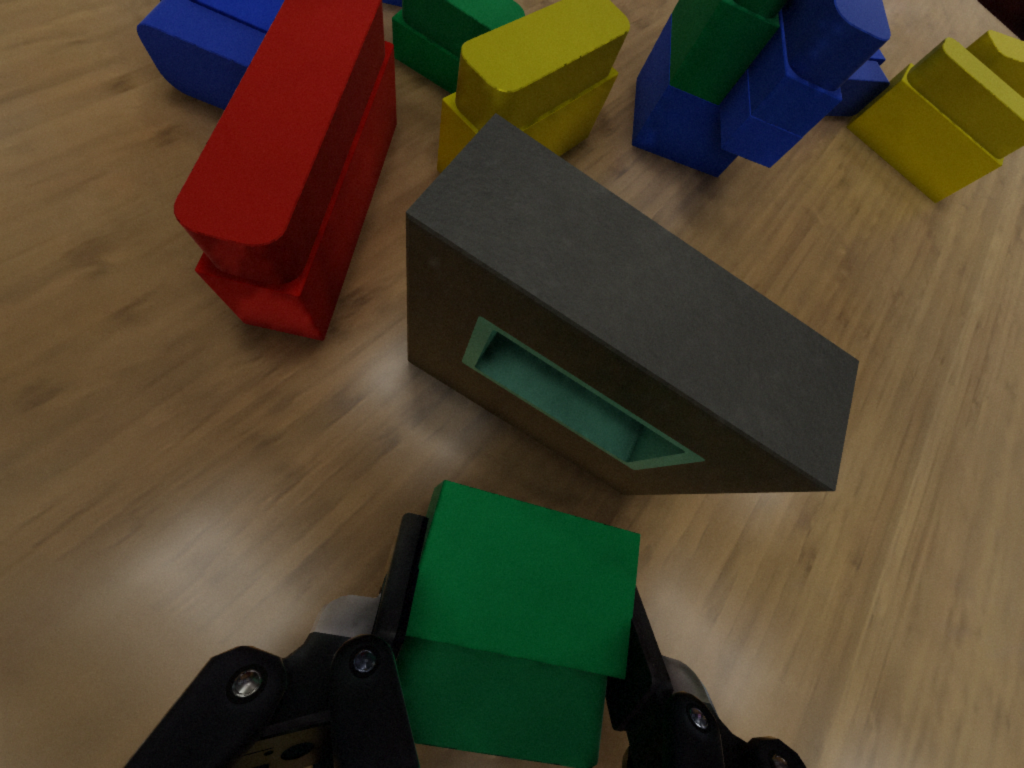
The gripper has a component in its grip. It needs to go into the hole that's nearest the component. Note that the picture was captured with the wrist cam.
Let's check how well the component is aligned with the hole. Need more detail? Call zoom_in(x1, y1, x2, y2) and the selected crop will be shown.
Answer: zoom_in(260, 198, 830, 768)
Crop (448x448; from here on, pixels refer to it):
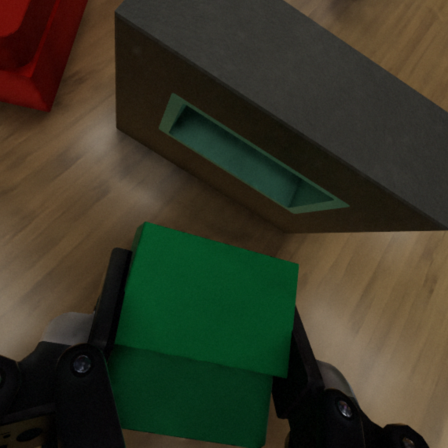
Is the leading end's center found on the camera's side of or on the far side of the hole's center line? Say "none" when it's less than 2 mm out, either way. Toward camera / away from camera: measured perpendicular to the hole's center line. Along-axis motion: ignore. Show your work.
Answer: Leading end at (213, 244), hole at (242, 162)
Gap along the axis ≈ 31.0 mm
Pushed straight in, it lands at (243, 182)
Its miss has a component of 17.0 px away from the camera
Scale that way ≈ 0.84 px/mm
Offset = 17.0 / 0.84 = 20.2 mm
So: Far side
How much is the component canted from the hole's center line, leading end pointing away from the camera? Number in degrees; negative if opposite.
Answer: -1
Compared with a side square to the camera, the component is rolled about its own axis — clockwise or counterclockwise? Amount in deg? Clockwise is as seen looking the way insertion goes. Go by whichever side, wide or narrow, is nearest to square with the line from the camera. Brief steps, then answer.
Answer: Across its leading end, its midline runs from (140, 224) to (279, 263)
Square to the camera, that would run from (141, 227) to (288, 262)
So it's rolled about 18° clockwise
So: Clockwise, 18 degrees
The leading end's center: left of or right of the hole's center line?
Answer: Right
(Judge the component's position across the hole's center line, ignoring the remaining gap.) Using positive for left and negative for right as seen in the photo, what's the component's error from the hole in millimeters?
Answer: -4.1 mm
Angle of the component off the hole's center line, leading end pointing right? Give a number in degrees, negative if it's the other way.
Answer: -15
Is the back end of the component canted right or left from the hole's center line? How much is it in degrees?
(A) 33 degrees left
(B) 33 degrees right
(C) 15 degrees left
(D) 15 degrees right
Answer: D
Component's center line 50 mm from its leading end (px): (183, 387)
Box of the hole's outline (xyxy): [168, 102, 335, 208]
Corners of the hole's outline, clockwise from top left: (183, 102), (335, 200), (288, 208), (168, 132)
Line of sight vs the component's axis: 85 degrees
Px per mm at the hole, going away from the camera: 1.0
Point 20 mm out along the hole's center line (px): (220, 206)
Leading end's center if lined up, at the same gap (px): (207, 233)
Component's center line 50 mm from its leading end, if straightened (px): (149, 372)
